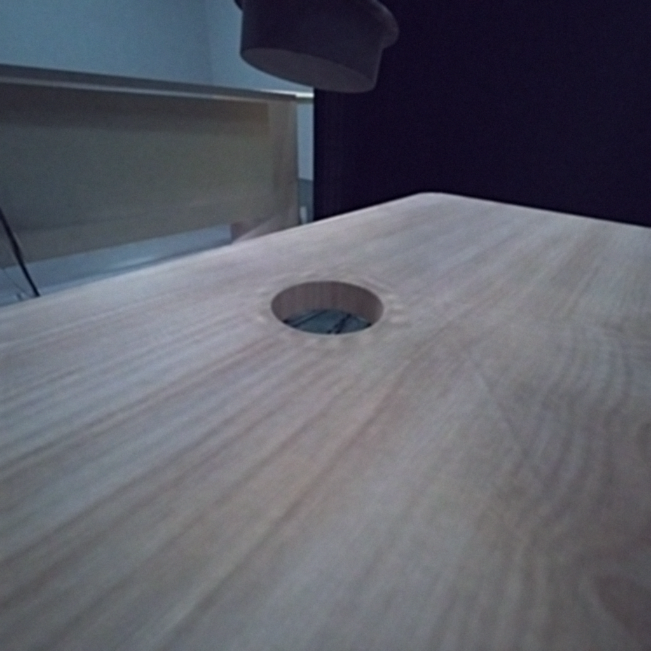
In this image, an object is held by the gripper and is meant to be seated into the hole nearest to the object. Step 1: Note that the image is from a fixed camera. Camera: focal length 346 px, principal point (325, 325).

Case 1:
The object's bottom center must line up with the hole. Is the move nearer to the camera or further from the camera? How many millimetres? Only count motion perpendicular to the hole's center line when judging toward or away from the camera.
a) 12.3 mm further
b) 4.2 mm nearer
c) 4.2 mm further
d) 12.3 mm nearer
d
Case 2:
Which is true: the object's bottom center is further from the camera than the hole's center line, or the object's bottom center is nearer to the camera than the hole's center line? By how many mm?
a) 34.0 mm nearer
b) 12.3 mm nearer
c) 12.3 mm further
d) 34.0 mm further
c
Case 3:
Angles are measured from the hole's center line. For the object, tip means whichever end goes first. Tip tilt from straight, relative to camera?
7° toward the camera.
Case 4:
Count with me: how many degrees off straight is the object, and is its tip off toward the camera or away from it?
7 degrees, toward the camera.
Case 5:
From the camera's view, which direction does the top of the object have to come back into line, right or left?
Left
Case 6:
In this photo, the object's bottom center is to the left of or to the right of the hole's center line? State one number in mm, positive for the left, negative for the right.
8.2
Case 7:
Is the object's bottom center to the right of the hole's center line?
no
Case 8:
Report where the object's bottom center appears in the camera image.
(308, 73)
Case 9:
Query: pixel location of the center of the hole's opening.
(327, 303)
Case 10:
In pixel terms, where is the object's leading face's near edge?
(307, 54)
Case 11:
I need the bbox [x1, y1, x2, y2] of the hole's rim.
[272, 280, 383, 333]
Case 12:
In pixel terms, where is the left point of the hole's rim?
(271, 302)
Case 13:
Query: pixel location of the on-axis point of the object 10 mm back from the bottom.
(313, 34)
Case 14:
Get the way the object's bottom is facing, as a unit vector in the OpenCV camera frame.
[-0.18, 0.89, 0.41]
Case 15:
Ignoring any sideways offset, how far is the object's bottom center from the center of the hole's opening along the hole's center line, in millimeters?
75.0 mm
